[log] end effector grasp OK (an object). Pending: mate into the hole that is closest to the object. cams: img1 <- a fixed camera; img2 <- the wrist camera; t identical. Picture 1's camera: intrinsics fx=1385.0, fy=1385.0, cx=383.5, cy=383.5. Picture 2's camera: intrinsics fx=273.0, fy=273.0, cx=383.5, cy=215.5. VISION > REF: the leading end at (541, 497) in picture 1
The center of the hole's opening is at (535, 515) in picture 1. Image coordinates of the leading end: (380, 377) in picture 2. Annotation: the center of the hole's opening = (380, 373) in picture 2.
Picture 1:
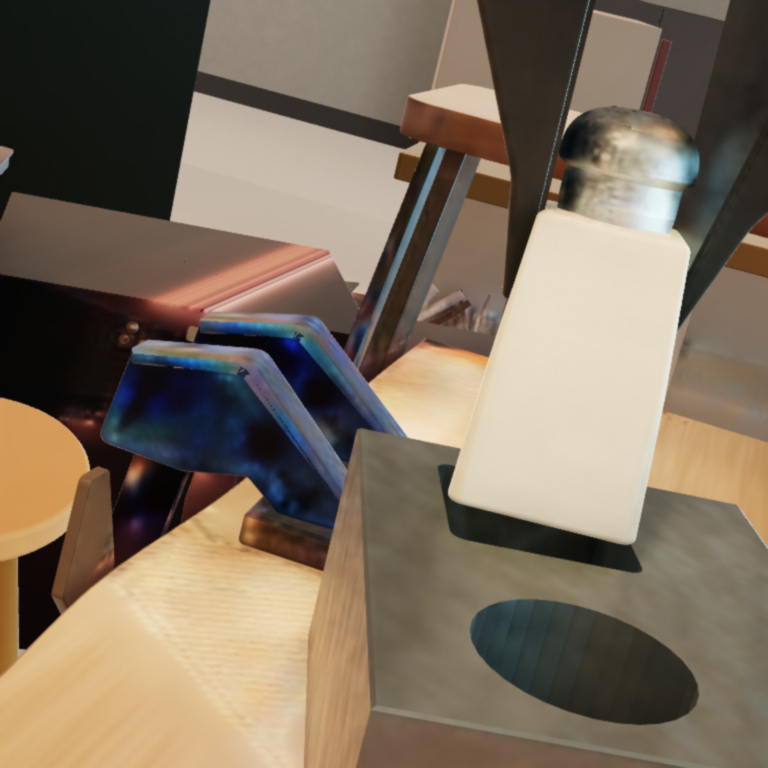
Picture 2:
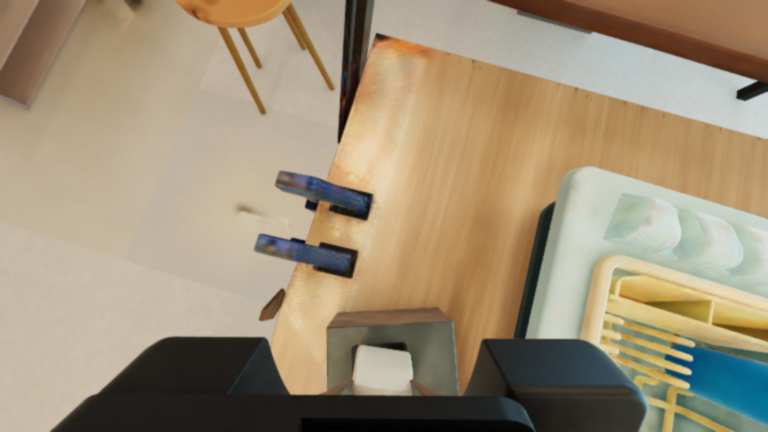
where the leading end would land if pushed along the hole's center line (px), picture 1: (536, 517)

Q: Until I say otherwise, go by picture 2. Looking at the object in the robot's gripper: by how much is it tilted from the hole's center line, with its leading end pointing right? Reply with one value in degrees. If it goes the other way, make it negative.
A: 1

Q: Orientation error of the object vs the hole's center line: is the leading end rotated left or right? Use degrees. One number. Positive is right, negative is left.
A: 1
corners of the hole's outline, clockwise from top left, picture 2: (351, 345), (406, 342), (409, 402), (352, 405)
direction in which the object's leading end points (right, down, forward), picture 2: [0.00, 0.21, 0.98]
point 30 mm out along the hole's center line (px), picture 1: (575, 374)
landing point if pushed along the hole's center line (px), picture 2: (380, 374)
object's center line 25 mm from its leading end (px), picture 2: (380, 393)

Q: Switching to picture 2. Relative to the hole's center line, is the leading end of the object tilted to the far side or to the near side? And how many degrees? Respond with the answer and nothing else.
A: far side, 4°

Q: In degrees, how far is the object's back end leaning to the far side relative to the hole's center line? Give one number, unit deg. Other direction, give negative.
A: -4
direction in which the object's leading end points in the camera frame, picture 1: [-0.21, 0.95, 0.23]

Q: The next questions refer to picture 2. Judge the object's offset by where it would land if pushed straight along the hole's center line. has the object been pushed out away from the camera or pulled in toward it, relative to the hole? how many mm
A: pushed out away from the camera, 0.8 mm

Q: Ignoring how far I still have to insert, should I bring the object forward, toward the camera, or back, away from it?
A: I should bring it forward.

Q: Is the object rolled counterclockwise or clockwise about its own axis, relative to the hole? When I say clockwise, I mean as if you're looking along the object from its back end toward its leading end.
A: clockwise
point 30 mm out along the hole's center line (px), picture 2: (380, 395)

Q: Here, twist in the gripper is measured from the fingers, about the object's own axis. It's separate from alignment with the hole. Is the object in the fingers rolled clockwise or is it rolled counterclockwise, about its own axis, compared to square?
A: clockwise

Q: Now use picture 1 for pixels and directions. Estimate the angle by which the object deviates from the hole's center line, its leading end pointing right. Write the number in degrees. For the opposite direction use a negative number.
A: 1

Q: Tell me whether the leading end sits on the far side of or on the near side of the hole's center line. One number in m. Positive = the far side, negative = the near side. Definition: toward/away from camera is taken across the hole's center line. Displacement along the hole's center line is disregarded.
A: -0.0007
